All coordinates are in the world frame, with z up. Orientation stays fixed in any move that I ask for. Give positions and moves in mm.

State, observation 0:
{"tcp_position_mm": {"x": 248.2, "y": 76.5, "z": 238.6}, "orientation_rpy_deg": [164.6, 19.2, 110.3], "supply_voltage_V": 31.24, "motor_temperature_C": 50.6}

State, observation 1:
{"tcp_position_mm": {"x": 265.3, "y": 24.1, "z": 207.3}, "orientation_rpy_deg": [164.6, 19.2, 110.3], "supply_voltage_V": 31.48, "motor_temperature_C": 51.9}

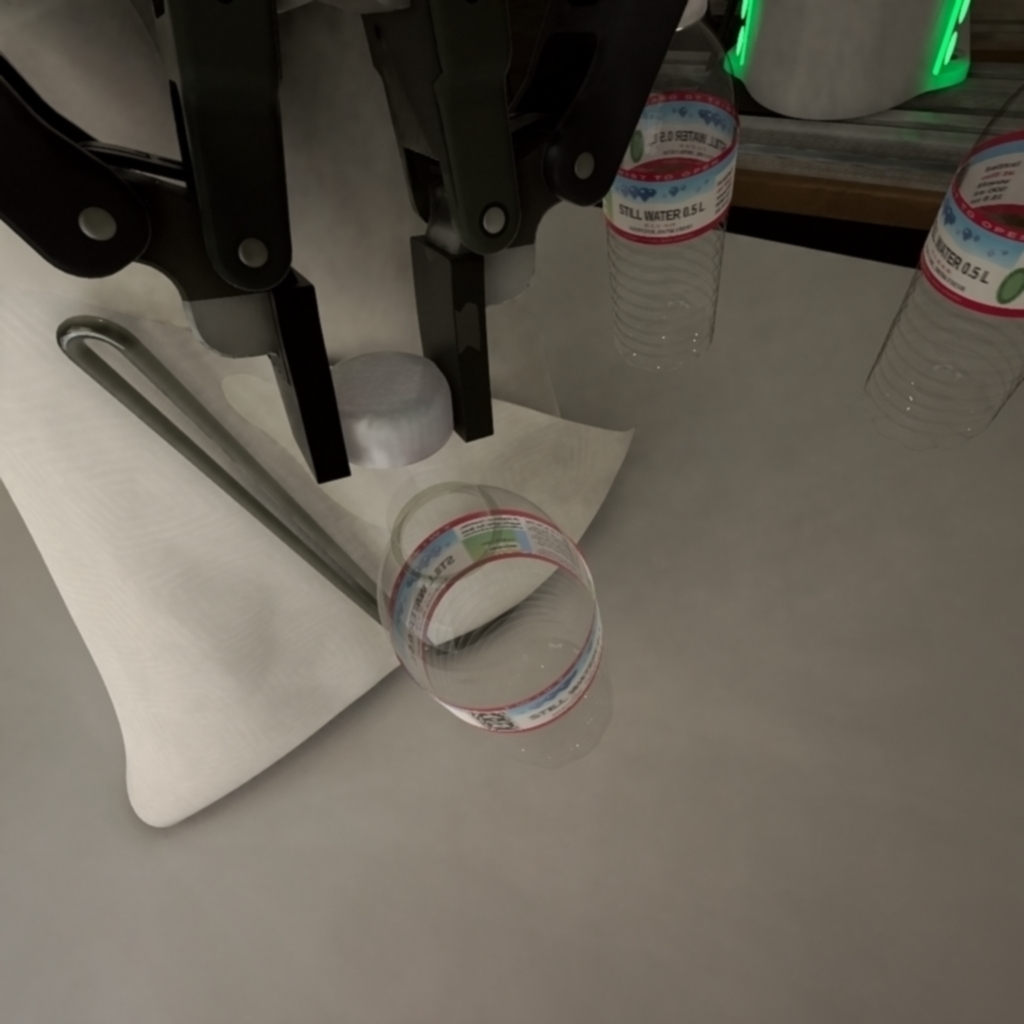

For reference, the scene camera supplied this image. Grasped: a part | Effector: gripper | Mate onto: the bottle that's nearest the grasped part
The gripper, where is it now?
{"x": 265.3, "y": 24.1, "z": 207.3}
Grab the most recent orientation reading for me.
[164.6, 19.2, 110.3]
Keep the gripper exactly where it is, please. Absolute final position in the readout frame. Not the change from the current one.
{"x": 265.3, "y": 24.1, "z": 207.3}
